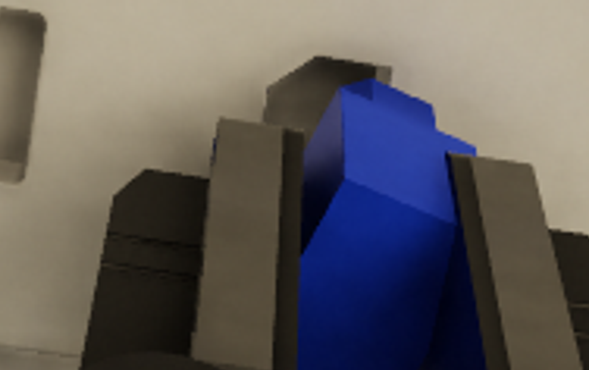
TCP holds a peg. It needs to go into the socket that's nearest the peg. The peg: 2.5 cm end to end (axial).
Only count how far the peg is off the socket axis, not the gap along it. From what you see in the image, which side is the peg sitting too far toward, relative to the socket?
The right
